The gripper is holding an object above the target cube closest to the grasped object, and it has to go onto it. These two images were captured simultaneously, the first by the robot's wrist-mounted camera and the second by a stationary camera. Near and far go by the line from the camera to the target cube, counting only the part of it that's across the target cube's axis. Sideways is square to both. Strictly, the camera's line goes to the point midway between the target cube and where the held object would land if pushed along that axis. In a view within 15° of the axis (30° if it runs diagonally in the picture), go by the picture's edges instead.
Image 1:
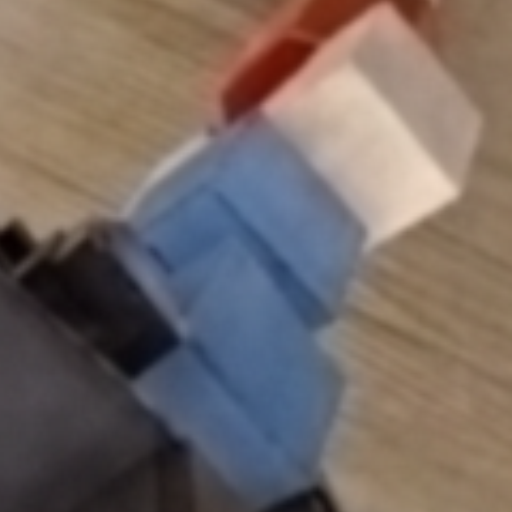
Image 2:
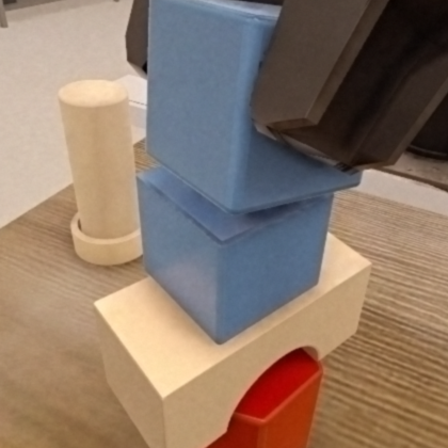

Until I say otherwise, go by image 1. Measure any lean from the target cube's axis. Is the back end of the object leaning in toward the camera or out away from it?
toward

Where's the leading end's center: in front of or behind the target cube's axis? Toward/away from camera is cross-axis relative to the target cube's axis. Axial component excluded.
behind

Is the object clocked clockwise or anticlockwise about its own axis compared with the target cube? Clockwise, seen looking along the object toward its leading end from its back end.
clockwise

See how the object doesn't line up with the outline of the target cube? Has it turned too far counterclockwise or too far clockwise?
clockwise

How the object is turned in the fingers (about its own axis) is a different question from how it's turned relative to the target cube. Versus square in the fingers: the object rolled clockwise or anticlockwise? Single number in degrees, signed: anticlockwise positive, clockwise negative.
0

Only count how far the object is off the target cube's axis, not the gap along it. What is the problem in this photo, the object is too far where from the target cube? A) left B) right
B

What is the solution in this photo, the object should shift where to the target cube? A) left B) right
A

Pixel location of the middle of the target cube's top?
(207,296)

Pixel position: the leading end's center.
(217,354)

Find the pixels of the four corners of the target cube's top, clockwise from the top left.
(82,272), (208,178), (339,321), (206,397)

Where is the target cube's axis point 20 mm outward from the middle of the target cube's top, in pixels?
(163,374)

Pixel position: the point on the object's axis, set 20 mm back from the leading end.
(181,421)

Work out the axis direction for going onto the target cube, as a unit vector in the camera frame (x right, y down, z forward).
[0.31, -0.56, 0.77]

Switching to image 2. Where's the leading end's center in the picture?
(254,171)

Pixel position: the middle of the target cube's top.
(236,182)

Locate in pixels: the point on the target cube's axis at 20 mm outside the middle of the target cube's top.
(240,90)

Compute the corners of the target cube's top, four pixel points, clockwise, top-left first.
(132,171), (247,136), (337,192), (219,248)

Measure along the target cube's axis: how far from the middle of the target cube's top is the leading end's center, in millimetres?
6.4 mm

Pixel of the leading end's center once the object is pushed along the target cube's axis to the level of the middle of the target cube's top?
(252,199)

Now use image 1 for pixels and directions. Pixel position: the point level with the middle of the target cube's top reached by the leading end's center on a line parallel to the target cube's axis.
(230,329)

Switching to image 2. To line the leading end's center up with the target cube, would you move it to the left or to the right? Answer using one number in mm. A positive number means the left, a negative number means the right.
3.4

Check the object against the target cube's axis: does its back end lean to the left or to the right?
right

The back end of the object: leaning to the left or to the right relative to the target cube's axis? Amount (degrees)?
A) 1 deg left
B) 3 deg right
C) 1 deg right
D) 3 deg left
B
